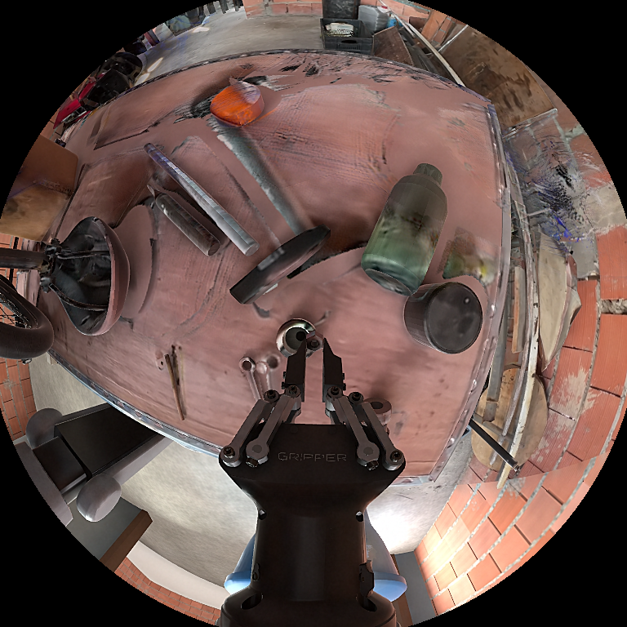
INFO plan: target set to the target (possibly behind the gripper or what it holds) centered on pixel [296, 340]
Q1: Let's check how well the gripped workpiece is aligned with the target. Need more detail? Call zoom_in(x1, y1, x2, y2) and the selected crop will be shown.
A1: zoom_in(270, 290, 370, 390)
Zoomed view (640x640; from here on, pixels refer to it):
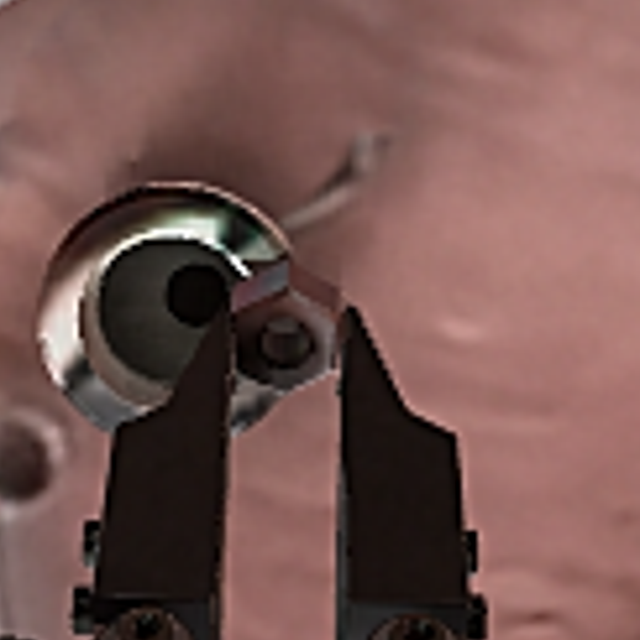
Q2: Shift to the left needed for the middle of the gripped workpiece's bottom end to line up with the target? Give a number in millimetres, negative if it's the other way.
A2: 16
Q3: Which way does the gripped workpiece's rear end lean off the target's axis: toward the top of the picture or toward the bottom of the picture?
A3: down
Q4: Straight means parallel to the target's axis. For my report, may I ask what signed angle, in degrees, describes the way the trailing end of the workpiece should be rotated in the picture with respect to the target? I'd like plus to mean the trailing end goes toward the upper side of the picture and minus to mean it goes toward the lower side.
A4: +17°
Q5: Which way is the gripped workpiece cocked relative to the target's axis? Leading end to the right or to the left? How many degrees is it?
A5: left, 1 degree
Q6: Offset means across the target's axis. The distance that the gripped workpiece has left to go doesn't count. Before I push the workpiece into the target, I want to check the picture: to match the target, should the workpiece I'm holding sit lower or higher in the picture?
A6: lower
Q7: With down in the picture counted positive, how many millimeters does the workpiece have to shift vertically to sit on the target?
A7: 2 mm
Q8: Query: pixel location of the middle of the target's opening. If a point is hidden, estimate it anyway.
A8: (170, 322)
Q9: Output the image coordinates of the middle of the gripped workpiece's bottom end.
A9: (285, 311)
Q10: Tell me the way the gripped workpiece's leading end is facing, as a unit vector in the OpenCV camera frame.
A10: [0.01, -0.33, 0.94]
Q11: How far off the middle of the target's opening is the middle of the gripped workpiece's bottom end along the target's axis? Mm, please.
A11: Hard to tell when looking along the axis: about 0 to 16 mm. A look from the side would settle it.
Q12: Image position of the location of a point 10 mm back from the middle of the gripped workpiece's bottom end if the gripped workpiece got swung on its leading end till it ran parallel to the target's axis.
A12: (283, 323)
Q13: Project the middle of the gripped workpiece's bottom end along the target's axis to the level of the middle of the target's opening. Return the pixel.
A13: (286, 305)
